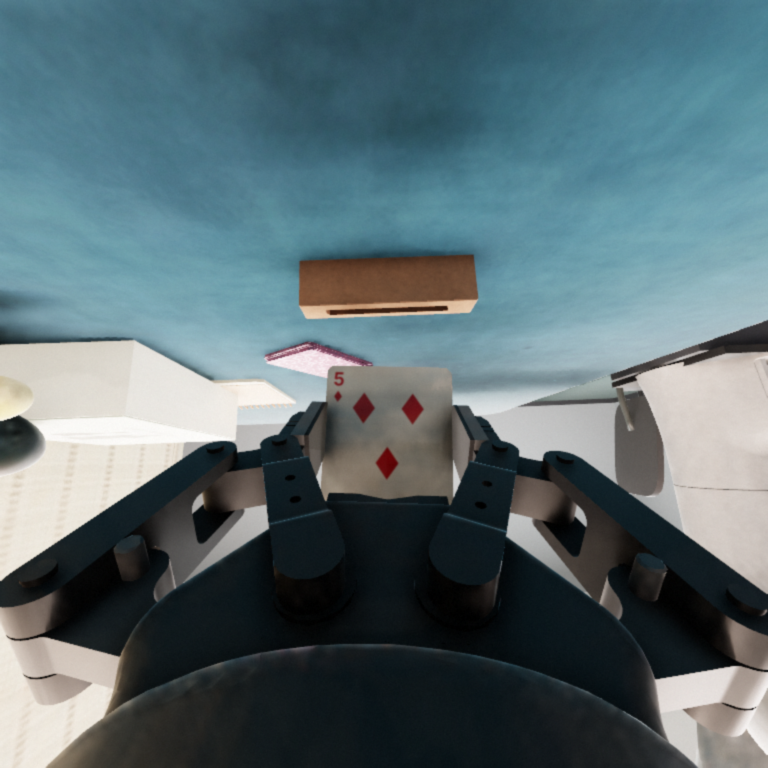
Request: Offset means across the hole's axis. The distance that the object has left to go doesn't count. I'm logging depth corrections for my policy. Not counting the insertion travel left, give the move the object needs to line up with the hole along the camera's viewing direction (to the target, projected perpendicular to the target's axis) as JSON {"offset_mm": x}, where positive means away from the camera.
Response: {"offset_mm": -2.1}
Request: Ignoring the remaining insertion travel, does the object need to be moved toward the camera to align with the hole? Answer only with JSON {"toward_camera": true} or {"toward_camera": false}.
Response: {"toward_camera": true}
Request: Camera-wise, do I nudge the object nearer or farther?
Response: nearer
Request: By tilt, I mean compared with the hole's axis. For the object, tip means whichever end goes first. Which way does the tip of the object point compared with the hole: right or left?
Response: Right
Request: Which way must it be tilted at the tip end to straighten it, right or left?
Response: left
